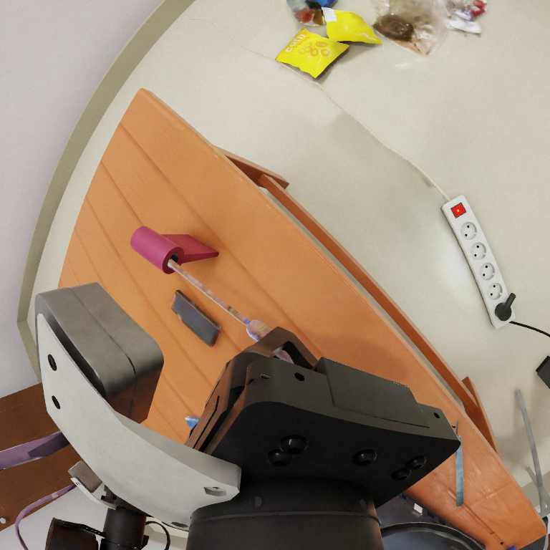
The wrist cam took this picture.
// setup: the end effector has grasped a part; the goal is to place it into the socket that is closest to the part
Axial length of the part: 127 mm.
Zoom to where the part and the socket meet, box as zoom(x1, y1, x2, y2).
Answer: zoom(110, 210, 210, 310)
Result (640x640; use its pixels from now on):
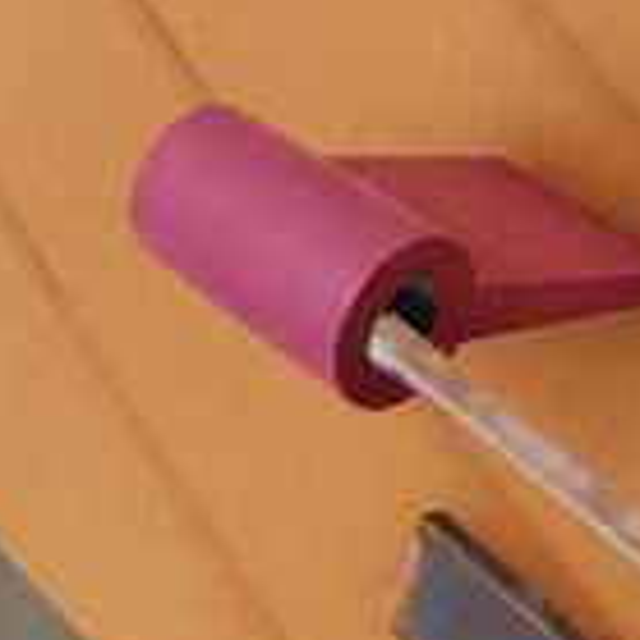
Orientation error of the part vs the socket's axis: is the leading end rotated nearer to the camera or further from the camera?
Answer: nearer
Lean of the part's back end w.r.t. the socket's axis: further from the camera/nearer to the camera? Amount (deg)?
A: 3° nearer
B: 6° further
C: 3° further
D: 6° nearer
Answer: C
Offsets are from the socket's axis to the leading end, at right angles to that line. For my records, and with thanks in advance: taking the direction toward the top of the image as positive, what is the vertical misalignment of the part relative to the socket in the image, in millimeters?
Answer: -2.5 mm
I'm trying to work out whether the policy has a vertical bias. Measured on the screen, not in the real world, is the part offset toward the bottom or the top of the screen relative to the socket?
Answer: Bottom
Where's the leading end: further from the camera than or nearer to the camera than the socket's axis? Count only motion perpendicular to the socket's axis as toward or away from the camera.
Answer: nearer
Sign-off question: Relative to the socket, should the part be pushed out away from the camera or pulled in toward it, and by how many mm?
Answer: Out away from the camera, 4.7 mm
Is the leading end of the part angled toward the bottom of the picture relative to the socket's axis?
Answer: no
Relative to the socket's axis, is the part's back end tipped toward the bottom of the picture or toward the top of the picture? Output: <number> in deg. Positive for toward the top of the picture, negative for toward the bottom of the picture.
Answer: -4
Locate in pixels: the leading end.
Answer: (377, 332)
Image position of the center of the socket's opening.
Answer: (407, 325)
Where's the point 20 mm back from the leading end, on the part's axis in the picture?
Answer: (500, 431)
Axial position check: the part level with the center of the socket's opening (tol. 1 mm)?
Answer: yes
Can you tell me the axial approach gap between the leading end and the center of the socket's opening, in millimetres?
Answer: 0.7 mm
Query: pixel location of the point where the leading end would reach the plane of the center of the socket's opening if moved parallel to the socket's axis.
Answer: (373, 329)
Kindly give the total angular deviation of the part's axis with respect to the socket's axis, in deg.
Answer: 5°
